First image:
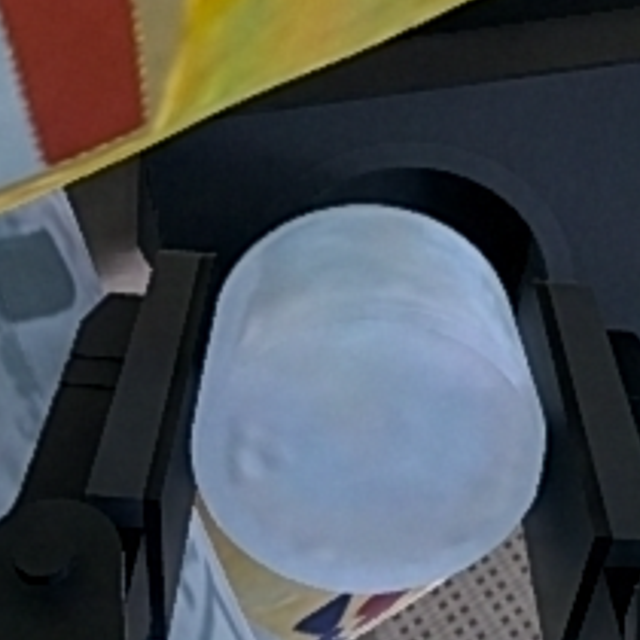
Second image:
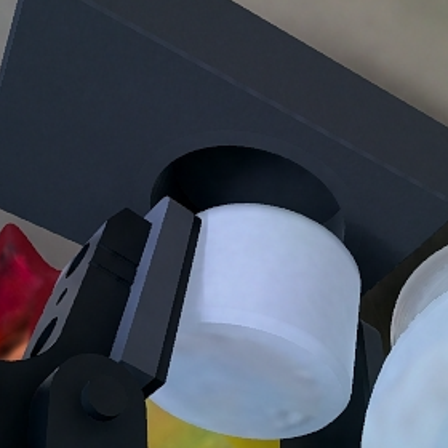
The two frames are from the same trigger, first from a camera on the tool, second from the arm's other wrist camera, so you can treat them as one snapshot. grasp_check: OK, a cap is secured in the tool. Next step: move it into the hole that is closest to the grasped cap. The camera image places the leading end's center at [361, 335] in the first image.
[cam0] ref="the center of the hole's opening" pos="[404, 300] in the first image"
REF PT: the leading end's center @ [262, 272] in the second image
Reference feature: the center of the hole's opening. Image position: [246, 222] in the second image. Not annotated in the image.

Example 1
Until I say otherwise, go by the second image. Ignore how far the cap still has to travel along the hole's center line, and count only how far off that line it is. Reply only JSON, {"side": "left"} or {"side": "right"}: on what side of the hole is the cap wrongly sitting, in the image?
{"side": "right"}

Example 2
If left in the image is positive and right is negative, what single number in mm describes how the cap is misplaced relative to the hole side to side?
-5.4 mm

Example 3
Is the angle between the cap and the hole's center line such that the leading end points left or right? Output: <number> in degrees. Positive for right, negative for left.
0

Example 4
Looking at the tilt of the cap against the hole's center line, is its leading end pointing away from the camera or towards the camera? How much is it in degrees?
0°

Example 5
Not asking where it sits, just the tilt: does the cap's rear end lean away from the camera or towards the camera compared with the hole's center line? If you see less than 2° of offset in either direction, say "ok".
ok

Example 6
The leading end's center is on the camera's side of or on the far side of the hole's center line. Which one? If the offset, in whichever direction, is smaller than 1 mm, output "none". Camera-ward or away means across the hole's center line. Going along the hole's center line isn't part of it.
far side

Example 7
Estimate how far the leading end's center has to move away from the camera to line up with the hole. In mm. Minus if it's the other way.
-2.6
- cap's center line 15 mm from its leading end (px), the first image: [365, 407]
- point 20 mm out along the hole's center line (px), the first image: [416, 387]
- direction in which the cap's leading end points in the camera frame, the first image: [0.01, -0.40, 0.92]
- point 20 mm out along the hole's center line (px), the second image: [223, 303]
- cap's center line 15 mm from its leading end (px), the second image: [247, 337]
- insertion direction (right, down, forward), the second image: [0.14, -0.70, 0.70]
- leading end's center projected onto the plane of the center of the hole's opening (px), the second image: [270, 238]
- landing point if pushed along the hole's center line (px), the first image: [359, 299]
